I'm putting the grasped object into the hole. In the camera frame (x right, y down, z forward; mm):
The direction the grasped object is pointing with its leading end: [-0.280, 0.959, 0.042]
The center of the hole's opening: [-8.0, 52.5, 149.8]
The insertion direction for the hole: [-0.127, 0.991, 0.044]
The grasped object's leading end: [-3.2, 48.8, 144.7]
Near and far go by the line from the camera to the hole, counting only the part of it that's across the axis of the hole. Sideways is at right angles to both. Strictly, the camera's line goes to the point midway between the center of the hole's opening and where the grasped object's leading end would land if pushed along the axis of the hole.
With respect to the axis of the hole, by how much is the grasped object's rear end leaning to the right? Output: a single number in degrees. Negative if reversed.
9
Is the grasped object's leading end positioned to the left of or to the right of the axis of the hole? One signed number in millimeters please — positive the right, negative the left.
4.4
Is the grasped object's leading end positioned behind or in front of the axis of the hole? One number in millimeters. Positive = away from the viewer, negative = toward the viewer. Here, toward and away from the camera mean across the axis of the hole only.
-4.9
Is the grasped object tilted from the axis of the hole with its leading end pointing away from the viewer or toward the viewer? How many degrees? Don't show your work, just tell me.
0°
